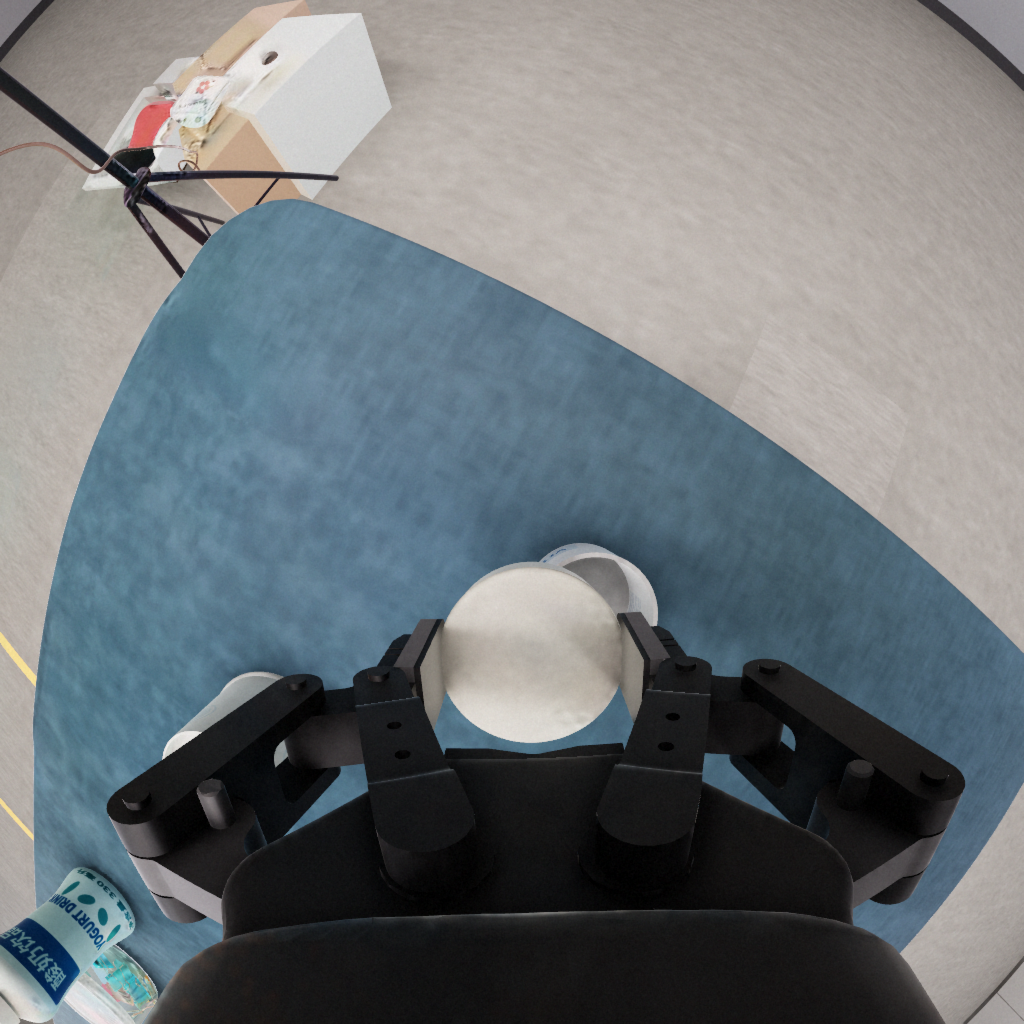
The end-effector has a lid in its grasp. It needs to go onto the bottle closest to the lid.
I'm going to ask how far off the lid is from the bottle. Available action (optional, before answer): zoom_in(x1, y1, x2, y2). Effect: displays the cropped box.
zoom_in(320, 360, 810, 850)
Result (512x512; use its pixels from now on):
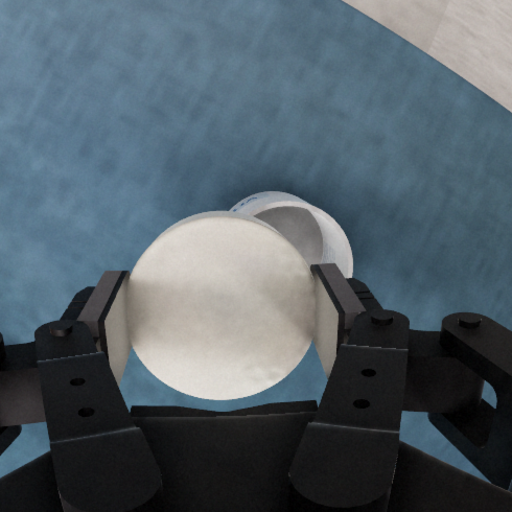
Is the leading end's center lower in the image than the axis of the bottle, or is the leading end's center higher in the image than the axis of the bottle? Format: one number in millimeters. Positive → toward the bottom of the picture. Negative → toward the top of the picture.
3.2
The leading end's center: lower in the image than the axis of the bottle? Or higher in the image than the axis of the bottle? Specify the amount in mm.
3.2 mm lower
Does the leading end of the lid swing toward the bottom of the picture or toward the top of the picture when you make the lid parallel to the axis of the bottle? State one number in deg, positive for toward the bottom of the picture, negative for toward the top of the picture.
1
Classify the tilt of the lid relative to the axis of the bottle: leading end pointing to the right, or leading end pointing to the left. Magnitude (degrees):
1 degree right
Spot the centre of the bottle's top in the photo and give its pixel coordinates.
(286, 269)
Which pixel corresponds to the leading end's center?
(220, 295)
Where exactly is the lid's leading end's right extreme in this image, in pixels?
(305, 294)
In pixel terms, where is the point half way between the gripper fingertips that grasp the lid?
(221, 304)
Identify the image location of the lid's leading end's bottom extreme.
(220, 372)
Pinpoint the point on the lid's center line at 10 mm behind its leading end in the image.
(221, 304)
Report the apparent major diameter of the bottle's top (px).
138
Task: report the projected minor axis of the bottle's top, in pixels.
131
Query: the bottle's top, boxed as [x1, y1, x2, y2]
[217, 201, 353, 334]
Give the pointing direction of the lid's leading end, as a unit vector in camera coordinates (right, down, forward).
[0.03, -0.03, 1.00]
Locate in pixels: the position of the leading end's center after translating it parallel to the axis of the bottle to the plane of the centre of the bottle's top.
(219, 279)
